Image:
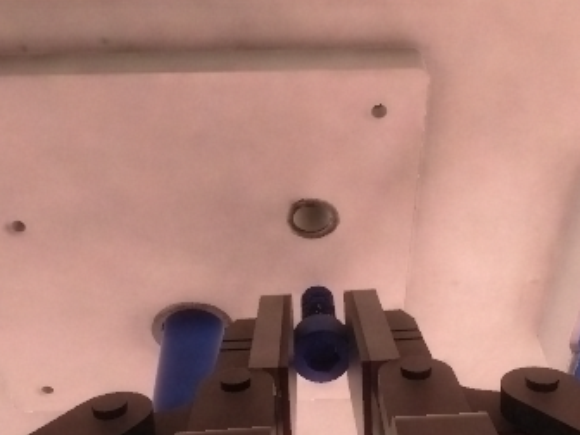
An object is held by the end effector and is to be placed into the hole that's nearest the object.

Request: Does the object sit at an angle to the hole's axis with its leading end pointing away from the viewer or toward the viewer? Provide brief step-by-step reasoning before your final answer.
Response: If it were straight, the object would be seen about 47° from end-on
It's seen about 25° from end-on
Its tail end leans 47 - 25 = 22° toward the viewer, so its leading end points away from the viewer
So: away
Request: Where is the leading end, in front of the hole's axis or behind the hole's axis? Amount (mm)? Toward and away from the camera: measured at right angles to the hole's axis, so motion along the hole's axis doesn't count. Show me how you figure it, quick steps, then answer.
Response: Leading end at (317, 299), hole at (312, 219)
Gap along the axis ≈ 6.9 mm
Pushed straight in, it lands at (316, 280)
Its miss has a component of 61.0 px away from the viewer
Scale that way ≈ 3.0 px/mm
Offset = 61.0 / 3.0 = 20.3 mm
So: behind, 20.3 mm
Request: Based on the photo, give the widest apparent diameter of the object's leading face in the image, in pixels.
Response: 33 px
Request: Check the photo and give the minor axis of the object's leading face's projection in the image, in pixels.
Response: 30 px
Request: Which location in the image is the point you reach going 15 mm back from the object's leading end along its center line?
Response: (319, 328)
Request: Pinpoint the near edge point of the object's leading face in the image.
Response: (316, 284)
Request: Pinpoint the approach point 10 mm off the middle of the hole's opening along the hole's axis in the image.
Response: (313, 247)
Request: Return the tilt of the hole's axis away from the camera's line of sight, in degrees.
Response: 40°
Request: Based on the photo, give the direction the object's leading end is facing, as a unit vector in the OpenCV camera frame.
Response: [-0.05, -0.31, 0.95]
